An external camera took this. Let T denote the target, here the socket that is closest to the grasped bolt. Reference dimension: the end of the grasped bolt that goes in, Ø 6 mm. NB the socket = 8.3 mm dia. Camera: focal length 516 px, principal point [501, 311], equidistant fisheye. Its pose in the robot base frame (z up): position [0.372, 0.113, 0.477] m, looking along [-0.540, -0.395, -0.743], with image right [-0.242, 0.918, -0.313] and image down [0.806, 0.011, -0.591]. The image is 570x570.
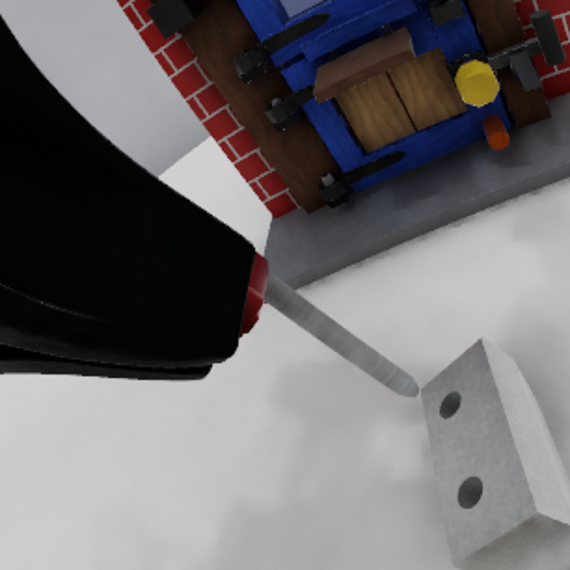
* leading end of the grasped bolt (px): [416, 393]
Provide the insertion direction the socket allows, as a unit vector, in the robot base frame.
[-0.04, 0.38, -0.93]
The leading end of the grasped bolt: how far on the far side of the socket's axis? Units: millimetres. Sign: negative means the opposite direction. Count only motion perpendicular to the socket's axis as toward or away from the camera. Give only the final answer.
-1
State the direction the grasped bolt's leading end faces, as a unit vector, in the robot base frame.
[0.04, 0.42, -0.91]
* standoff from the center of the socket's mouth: 12 mm
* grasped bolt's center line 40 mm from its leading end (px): [291, 304]
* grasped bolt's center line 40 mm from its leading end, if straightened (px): [288, 313]
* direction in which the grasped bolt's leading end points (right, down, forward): [0.66, 0.57, 0.49]
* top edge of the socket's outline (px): [457, 392]
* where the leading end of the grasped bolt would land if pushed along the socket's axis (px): [448, 411]
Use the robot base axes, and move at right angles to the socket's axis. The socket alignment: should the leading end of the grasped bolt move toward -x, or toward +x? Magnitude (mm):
-x, 2 mm
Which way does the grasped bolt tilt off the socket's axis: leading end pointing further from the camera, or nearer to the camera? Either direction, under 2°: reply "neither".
nearer
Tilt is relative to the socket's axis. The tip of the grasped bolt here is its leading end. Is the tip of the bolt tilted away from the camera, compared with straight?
No
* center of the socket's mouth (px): [450, 405]
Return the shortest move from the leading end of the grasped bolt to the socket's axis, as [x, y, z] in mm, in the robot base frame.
[-2.1, -0.2, 0.0]
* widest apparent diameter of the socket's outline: 30 px
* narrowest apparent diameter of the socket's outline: 17 px
